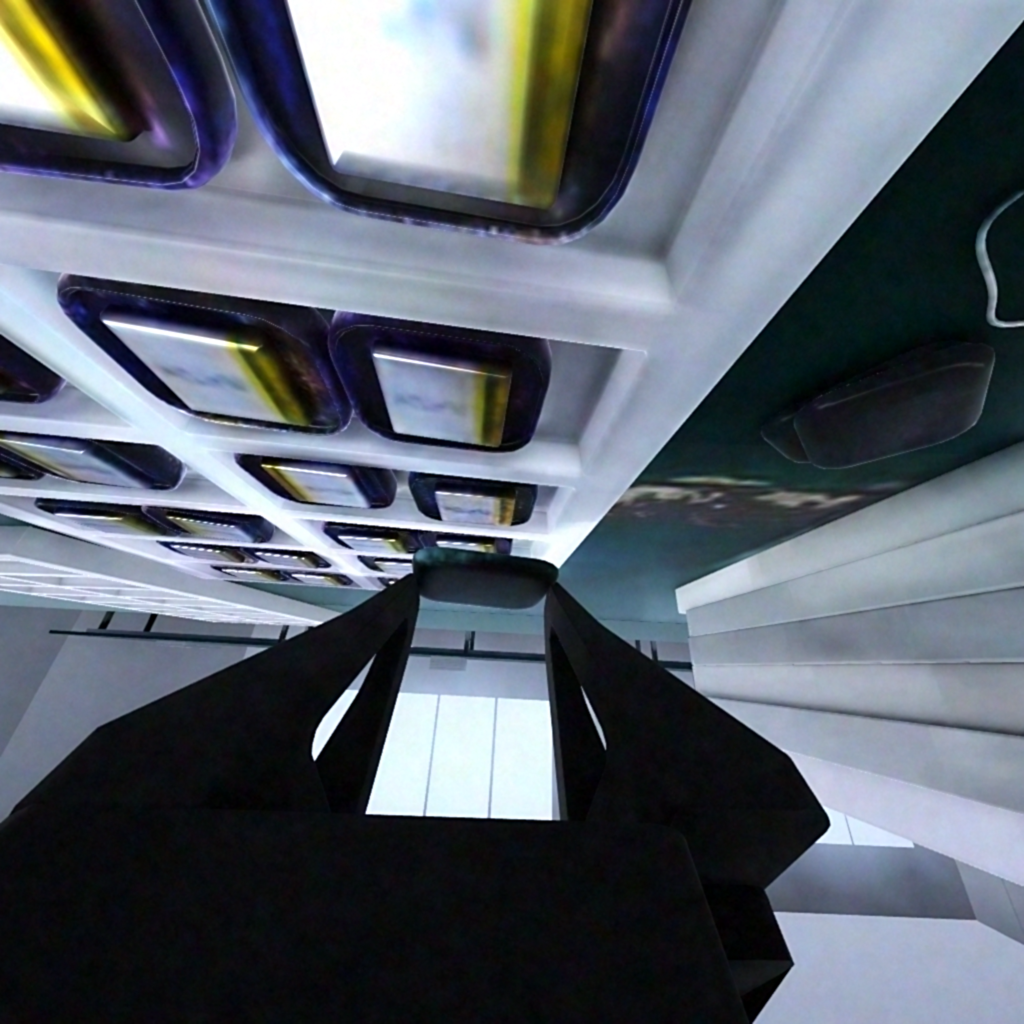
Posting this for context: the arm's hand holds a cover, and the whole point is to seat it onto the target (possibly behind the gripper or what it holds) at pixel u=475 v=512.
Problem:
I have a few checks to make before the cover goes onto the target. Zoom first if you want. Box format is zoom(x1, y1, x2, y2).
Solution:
zoom(350, 410, 580, 640)
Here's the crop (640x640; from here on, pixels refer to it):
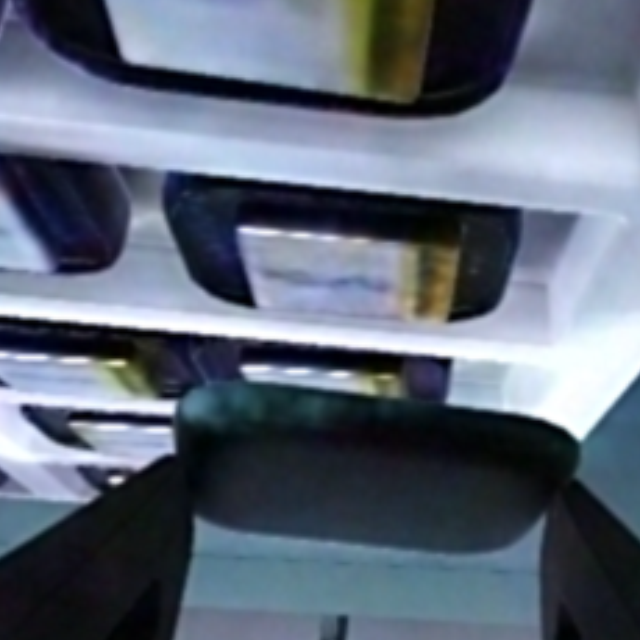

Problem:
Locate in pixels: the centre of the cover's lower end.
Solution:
x=371, y=470

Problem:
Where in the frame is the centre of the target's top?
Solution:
x=349, y=284

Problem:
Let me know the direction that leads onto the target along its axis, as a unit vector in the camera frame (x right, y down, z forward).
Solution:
[0.05, -0.91, 0.42]

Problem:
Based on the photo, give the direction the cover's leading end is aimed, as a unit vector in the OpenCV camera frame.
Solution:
[0.03, -0.82, 0.57]

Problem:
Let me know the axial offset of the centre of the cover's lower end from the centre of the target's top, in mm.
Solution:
27.4 mm

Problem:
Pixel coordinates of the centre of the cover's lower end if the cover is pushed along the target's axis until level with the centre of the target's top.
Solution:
x=389, y=265

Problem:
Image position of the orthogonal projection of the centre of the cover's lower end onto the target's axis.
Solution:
x=328, y=480

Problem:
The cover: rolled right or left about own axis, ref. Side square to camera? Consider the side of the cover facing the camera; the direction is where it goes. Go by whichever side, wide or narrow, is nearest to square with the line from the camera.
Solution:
Right

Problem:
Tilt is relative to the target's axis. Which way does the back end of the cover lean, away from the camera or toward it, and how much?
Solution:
Toward the camera, 10 degrees.

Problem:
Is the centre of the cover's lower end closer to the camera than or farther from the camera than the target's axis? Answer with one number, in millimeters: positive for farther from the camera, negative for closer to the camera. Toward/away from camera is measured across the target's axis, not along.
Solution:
-7.2

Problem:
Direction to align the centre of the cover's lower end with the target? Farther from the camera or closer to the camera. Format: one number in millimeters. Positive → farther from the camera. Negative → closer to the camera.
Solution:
7.2

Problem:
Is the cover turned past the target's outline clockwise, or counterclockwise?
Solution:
clockwise

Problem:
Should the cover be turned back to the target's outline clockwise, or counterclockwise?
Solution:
counterclockwise

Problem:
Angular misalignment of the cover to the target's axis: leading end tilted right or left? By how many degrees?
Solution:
0 deg
